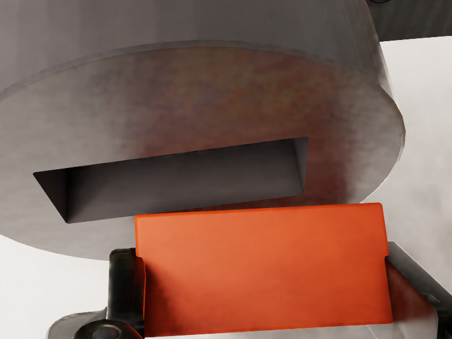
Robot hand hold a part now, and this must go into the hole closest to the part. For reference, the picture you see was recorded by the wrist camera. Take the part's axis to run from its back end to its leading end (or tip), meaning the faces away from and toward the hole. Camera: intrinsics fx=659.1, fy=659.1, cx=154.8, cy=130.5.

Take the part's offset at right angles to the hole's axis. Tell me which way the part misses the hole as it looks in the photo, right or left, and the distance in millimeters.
Right, 17 millimeters
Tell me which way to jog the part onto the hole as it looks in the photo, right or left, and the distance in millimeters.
Left, 17 millimeters
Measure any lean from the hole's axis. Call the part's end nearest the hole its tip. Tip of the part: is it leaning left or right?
Right.
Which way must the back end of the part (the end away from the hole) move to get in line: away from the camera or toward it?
Toward it
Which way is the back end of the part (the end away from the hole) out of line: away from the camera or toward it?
Away from the camera
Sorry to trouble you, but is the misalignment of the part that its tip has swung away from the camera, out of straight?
No
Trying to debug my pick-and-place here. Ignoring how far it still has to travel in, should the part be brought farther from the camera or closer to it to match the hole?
Closer
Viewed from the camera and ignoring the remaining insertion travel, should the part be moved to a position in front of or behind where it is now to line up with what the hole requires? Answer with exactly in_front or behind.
in_front
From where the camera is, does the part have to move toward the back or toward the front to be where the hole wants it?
front
